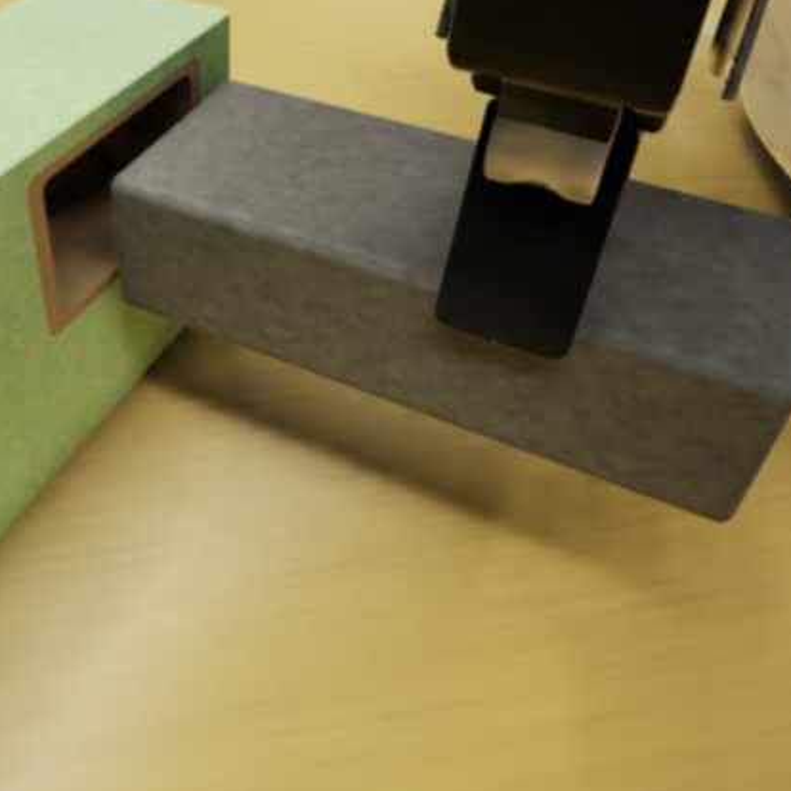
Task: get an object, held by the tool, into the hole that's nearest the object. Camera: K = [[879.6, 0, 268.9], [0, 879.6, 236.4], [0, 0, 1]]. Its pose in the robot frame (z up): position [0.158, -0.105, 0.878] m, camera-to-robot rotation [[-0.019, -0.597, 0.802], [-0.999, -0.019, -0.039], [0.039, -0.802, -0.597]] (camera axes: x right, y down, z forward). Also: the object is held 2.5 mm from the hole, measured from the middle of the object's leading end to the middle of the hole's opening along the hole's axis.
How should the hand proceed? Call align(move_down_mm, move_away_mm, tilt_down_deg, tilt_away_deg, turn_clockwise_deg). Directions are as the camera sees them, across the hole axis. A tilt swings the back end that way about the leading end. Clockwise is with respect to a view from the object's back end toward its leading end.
align(4.2, -14.0, 1, 0, 0)
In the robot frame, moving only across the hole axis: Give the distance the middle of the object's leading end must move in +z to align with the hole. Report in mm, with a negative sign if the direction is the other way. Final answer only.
5.5
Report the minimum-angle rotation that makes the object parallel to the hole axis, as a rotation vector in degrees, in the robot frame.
[1, 0, -1]
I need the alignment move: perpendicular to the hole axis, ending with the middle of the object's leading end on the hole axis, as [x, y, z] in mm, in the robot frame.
[-11.9, 6.4, 5.5]
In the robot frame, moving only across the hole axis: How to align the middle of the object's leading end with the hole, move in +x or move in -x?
-x
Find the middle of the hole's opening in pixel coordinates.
(128, 190)
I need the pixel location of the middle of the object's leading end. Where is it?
(174, 185)
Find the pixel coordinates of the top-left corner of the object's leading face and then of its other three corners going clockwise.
(104, 178), (226, 75), (227, 189), (117, 304)
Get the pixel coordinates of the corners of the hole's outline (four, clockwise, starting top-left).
(41, 182), (190, 70), (193, 196), (61, 321)
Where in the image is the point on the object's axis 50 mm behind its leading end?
(387, 249)
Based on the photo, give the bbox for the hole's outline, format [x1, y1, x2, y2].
[41, 70, 193, 321]
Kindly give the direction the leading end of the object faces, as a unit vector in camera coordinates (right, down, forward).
[-0.90, -0.28, 0.34]
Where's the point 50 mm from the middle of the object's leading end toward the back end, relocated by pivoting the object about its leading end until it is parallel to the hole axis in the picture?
(385, 254)
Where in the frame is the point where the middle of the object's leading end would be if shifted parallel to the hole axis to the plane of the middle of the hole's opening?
(165, 181)
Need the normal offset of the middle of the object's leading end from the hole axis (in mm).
14.6 mm
